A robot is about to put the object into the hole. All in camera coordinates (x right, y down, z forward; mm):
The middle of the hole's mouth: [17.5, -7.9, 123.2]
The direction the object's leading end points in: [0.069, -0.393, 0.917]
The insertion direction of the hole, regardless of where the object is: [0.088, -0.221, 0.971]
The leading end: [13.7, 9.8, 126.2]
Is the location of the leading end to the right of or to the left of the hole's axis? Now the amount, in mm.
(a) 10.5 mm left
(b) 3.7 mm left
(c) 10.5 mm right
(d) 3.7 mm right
b
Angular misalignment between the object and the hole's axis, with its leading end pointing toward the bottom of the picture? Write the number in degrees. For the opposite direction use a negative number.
-10
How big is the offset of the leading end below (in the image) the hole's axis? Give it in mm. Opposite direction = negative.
18.0
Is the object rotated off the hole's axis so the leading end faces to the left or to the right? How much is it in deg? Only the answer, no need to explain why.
left, 1°
